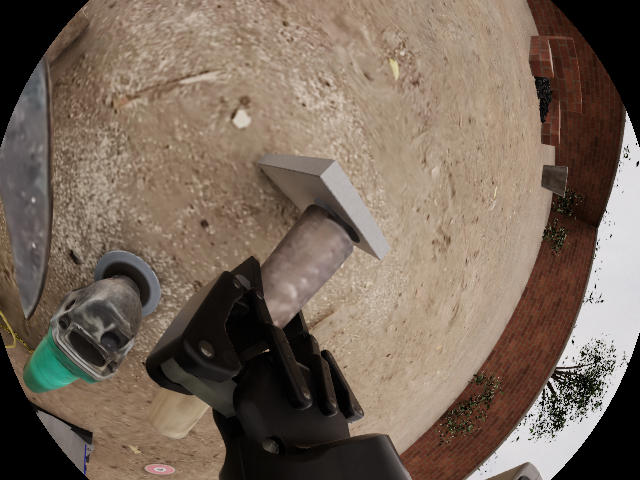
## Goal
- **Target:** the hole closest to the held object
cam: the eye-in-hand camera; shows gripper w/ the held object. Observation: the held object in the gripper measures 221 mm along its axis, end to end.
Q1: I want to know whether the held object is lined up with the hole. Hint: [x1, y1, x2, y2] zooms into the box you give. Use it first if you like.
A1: [260, 170, 410, 320]
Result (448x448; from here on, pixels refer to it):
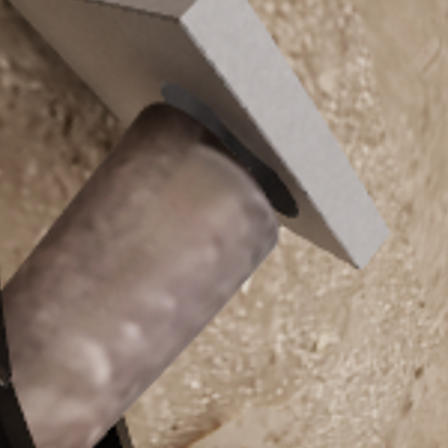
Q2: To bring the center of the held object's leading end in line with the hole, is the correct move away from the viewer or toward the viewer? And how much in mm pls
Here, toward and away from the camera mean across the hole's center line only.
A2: Can't tell exactly from this view: somewhere between 9 mm toward and 7 mm away. A closer look or another angle would help.
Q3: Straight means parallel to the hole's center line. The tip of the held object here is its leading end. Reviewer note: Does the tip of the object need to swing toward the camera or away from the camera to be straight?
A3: The tip needs to swing 12° toward the camera.
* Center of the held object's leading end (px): x=211, y=177
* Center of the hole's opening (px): x=229, y=152
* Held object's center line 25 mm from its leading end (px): x=154, y=246
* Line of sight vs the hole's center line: 77°
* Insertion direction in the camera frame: [0.65, -0.75, 0.12]
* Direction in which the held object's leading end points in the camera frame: [0.61, -0.73, 0.31]
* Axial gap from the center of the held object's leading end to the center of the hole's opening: 9 mm
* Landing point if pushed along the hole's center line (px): x=233, y=152
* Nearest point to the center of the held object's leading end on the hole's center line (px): x=208, y=177
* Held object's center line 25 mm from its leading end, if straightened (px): x=151, y=248
